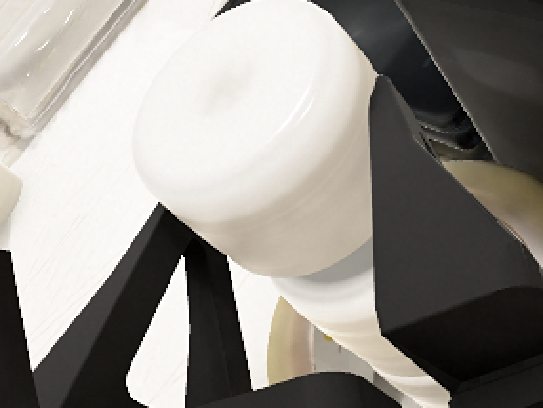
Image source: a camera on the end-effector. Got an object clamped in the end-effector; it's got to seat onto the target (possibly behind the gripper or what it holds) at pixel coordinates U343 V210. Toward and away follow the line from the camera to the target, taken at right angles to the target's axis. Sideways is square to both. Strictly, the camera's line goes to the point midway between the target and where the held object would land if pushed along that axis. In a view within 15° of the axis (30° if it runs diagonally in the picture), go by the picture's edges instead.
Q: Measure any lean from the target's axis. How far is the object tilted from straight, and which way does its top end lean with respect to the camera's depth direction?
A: 3 degrees, top end toward the camera

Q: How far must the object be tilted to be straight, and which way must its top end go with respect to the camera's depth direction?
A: 3 degrees, top end away from the camera

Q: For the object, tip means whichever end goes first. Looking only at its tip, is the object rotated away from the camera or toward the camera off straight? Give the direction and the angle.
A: Away from the camera, 3°
